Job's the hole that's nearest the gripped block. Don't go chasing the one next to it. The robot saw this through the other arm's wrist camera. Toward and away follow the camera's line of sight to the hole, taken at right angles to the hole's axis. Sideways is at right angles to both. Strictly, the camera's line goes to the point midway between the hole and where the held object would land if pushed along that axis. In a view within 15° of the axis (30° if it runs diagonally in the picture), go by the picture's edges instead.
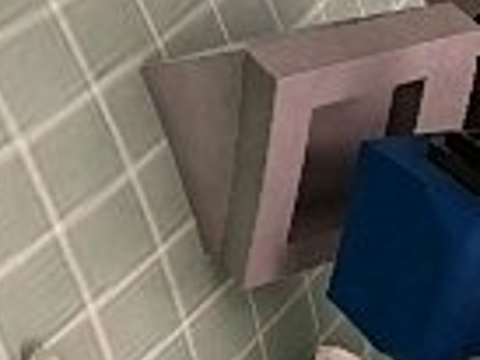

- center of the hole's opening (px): [358, 163]
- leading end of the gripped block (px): [395, 213]
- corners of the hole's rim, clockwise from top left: [311, 108], [426, 76], [393, 210], [285, 245]
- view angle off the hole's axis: 56.5°
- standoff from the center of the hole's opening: 30.8 mm
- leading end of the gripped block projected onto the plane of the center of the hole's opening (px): [353, 163]
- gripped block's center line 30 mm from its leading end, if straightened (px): [436, 269]
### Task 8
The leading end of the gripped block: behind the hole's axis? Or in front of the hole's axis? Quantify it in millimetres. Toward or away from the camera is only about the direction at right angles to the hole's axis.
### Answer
Can't tell exactly from this view: probably between 5.0 mm in front and 7.0 mm behind. I'd look again from closer, or from another side.
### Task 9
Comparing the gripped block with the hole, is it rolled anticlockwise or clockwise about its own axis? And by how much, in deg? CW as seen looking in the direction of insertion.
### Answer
clockwise, 9.6°
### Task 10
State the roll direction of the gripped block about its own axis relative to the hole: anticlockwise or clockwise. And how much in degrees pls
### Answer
clockwise, 9.6°
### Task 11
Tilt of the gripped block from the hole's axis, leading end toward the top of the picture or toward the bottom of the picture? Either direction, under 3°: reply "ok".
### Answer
down
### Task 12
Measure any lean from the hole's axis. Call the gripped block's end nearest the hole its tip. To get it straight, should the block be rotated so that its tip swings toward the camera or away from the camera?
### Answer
Toward the camera
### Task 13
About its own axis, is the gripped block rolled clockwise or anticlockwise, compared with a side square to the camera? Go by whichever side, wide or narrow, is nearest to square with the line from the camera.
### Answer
anticlockwise
